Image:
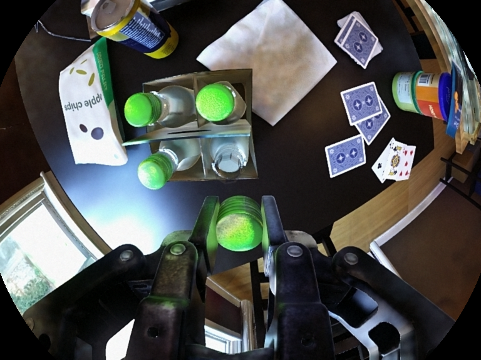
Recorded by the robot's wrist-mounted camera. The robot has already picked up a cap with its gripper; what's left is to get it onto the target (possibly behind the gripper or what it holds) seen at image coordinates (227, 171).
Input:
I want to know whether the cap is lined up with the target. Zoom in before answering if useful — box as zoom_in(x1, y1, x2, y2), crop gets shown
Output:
zoom_in(160, 140, 300, 280)
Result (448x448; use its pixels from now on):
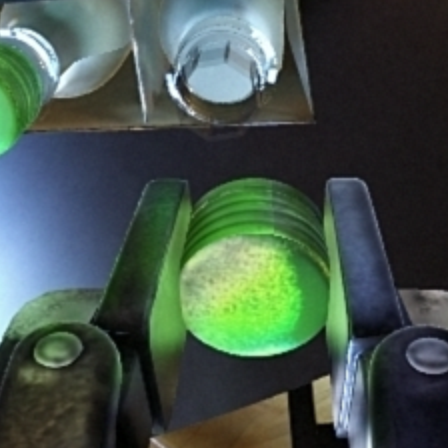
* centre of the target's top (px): (217, 100)
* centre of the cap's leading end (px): (254, 240)
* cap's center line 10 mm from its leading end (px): (255, 273)
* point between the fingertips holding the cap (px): (257, 227)
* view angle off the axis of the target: 21.5°
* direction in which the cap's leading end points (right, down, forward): [0.00, -0.38, 0.93]
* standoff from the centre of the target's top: 35 mm
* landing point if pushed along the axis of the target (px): (252, 153)
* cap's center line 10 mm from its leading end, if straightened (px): (255, 275)
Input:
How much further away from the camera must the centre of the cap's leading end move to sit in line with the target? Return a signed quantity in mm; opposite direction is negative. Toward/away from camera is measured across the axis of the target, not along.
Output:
-13
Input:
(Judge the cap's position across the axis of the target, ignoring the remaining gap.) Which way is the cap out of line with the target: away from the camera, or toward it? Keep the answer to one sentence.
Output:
It is out of line away from the camera.
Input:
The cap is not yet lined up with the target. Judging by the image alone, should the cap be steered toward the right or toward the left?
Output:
Toward the left
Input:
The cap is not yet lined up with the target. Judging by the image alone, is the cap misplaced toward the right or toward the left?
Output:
Toward the right
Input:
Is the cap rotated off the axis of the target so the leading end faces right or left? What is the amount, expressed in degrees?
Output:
0.9° right
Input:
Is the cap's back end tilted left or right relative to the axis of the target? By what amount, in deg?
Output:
0.9° left
